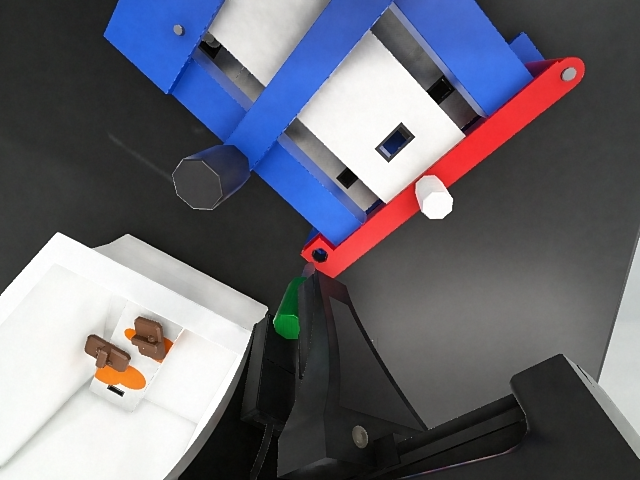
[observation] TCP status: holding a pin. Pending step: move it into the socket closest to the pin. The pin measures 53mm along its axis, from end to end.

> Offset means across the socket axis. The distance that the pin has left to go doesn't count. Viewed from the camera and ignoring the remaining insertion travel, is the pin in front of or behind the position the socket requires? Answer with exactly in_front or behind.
behind
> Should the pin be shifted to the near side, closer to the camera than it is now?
Yes
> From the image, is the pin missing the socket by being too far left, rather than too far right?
Yes
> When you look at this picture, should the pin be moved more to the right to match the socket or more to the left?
right
